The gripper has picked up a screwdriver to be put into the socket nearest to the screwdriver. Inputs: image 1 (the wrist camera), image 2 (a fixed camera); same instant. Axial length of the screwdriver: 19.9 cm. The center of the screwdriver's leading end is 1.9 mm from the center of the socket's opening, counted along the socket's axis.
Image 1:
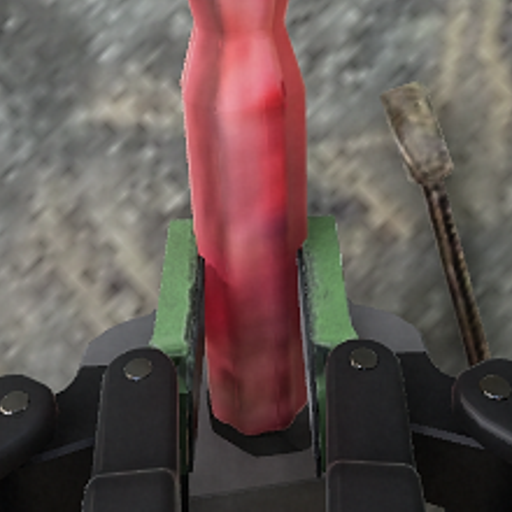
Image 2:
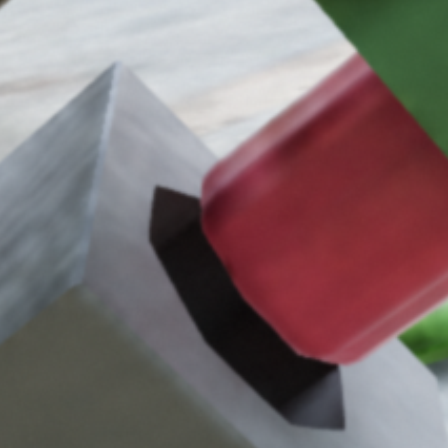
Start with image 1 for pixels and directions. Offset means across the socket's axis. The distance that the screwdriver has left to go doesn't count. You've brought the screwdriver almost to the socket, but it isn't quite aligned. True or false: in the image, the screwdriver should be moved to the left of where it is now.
False
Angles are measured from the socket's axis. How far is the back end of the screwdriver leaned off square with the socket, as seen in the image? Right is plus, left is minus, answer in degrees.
-4°
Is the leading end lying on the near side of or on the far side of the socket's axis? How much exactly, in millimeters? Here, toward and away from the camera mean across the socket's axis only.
near side, 0.9 mm
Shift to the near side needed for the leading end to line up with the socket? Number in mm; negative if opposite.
-0.9
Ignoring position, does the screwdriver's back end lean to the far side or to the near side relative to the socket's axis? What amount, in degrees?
far side, 1°
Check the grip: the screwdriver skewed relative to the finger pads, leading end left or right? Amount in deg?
0°
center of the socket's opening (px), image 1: (268, 402)
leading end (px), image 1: (259, 399)
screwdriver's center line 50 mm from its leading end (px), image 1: (247, 220)
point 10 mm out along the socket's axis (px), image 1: (269, 371)
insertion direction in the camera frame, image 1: [0.00, 0.91, 0.42]
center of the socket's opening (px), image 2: (249, 306)
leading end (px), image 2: (261, 281)
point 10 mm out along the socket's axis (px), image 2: (329, 247)
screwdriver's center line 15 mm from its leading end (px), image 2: (384, 189)
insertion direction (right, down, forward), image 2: [-0.69, 0.57, 0.44]
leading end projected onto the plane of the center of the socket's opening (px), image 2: (246, 292)
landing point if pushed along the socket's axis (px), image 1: (258, 405)
